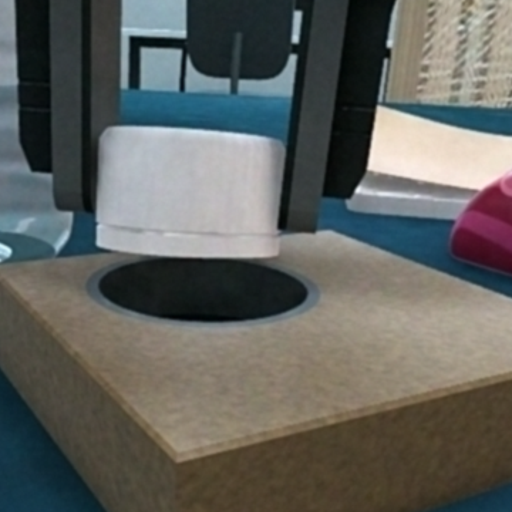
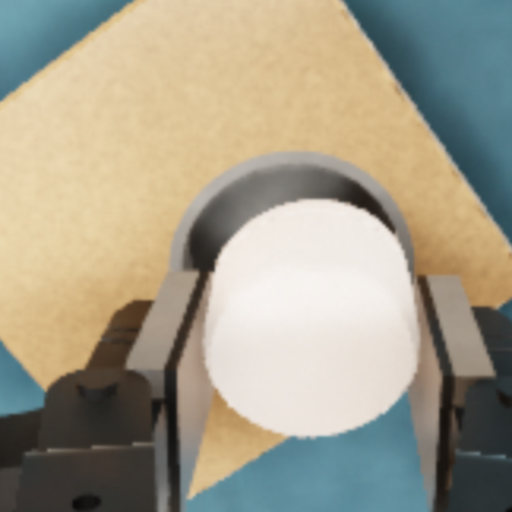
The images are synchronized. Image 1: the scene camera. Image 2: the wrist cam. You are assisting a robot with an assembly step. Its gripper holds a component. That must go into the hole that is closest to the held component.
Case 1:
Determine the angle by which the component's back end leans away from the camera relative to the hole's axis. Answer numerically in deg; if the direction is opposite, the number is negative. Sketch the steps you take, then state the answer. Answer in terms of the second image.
If it were straight, the component would be seen about 22° from end-on
It's seen about 32° from end-on
Its back end leans 32 - 22 = 10° away from the camera, so its leading end points towards the camera
Final answer: 10
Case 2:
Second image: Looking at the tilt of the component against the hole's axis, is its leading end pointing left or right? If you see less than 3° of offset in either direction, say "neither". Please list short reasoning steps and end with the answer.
Leading end at [310, 283]
20 mm back along its center line: [309, 356]
If it were straight, that would be at [311, 335]
The difference has a component of 1.7 px left
At about 6.83 px/mm, that's 1.7 / 6.83 = 0.2 mm
Its back end leans asin(0.2 / 20) = 1° that way, so its leading end points right
Final answer: neither
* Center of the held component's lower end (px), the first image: [186, 252]
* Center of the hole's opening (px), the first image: [203, 285]
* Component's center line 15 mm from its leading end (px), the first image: [193, 166]
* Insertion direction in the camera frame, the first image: [-0.04, 0.93, 0.38]
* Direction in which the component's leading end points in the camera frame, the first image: [-0.08, 0.98, 0.21]
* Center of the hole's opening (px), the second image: [291, 268]
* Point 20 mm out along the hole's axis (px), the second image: [290, 316]
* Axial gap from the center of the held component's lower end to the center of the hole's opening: 5.9 mm
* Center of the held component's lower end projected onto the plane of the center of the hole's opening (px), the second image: [310, 270]
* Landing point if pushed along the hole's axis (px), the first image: [185, 284]
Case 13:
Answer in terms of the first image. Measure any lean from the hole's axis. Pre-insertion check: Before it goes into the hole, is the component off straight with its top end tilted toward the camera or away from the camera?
Its top end is tilted 10° away from the camera.
